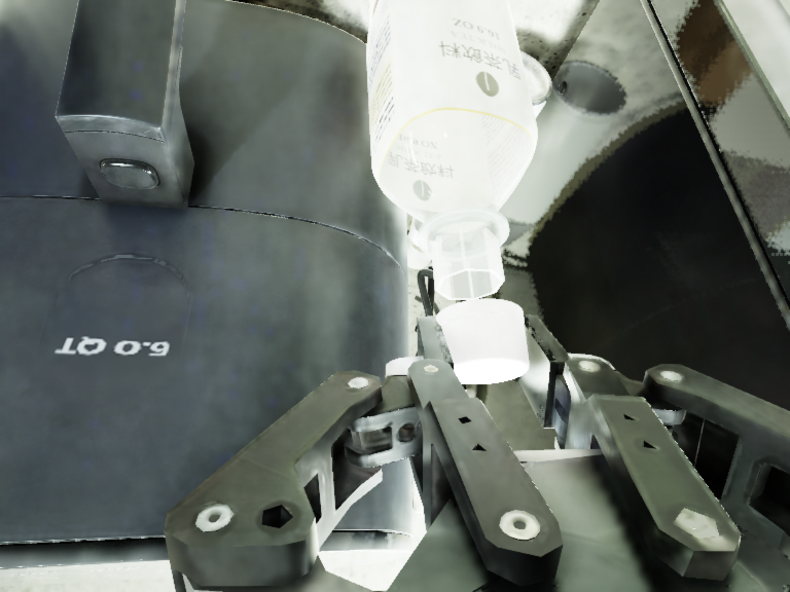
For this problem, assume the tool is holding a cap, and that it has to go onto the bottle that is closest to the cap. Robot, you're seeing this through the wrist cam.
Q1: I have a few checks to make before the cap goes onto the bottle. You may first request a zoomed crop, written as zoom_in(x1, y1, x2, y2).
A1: zoom_in(370, 250, 540, 420)
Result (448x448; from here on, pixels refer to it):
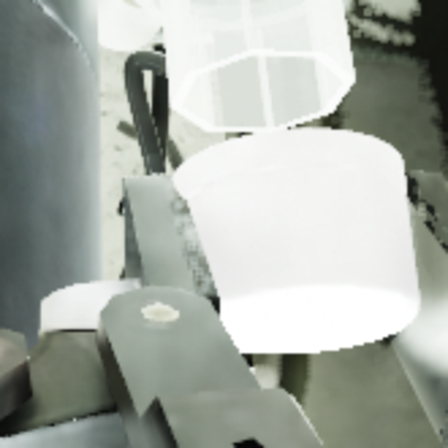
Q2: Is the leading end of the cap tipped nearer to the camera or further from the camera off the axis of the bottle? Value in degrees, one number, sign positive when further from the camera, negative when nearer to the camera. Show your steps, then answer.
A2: If it were straight, the cap would be seen about 66° from end-on
It's seen about 67° from end-on
Its rear end leans 67 - 66 = 1° further from the camera, so its leading end points nearer to the camera
Answer: -1
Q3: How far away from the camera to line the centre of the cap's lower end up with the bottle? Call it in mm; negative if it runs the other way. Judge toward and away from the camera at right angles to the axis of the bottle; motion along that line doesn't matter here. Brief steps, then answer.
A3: Leading end at [285, 175], bottle at [261, 94]
Gap along the axis ≈ 10.8 mm
Pushed straight on, it lands at [275, 101]
Its miss has a component of 9.5 px further from the camera
Scale that way ≈ 3.49 px/mm
Offset = 9.5 / 3.49 = 2.7 mm
Answer: -2.7
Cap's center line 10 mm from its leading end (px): [293, 249]
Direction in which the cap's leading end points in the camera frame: [-0.02, -0.90, 0.43]
